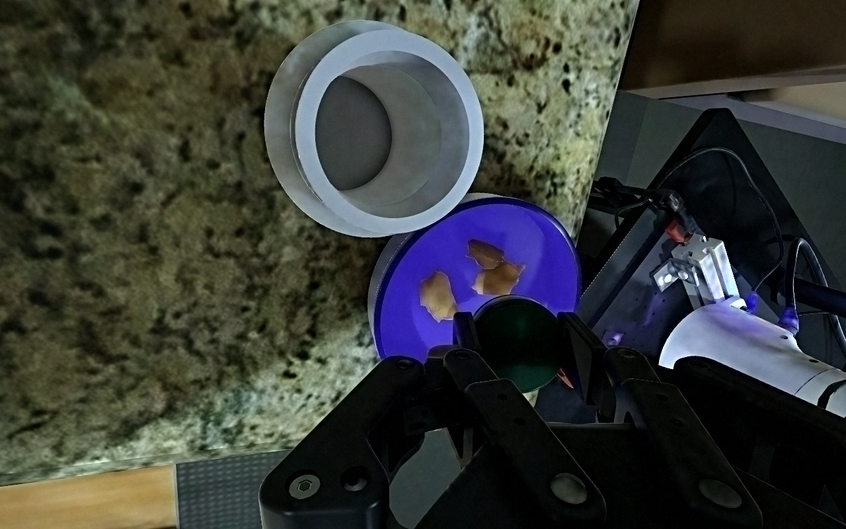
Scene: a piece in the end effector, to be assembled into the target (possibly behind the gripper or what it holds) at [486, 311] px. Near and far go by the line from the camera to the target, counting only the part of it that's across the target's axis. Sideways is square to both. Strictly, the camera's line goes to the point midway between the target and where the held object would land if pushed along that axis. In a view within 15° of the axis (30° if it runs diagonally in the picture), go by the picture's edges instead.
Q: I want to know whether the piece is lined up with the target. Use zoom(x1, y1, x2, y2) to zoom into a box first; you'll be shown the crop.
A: zoom(290, 100, 650, 460)
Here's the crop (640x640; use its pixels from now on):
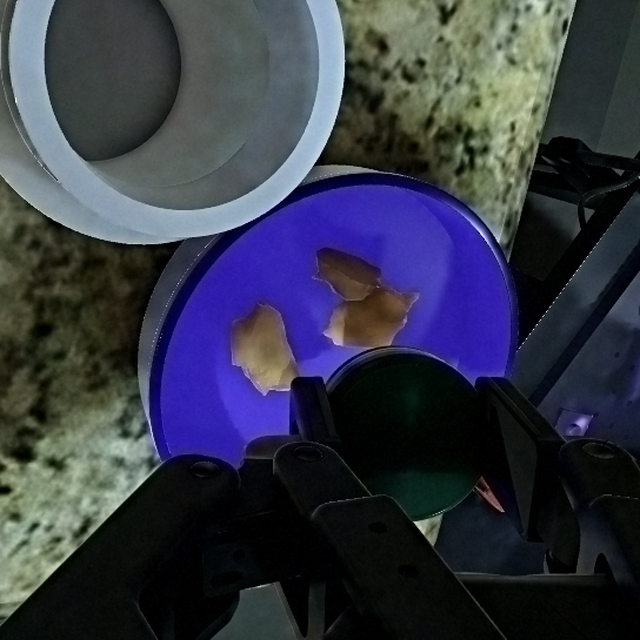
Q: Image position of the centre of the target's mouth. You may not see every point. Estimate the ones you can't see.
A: (349, 376)
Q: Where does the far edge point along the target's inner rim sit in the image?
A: (451, 470)
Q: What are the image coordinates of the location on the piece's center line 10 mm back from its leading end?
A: (402, 435)
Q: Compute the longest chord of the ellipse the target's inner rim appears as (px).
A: 387 px
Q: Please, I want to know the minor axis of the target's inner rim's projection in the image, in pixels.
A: 313 px
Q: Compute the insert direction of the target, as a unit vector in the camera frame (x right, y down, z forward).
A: [-0.31, -0.31, 0.90]
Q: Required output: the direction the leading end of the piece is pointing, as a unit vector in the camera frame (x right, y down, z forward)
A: [0.02, -0.07, 1.00]
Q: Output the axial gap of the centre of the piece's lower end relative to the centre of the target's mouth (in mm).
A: 26.6 mm
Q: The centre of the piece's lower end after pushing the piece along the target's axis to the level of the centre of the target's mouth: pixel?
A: (343, 378)
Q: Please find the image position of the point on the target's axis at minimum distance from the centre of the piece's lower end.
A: (399, 421)
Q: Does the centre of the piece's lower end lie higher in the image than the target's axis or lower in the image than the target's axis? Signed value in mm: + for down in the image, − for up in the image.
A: +1.6
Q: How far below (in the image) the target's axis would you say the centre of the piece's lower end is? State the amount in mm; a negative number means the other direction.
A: +1.6
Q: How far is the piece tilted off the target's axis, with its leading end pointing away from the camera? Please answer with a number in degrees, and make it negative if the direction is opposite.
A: +24
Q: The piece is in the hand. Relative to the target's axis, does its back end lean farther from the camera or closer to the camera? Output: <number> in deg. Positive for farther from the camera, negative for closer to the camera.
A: -24
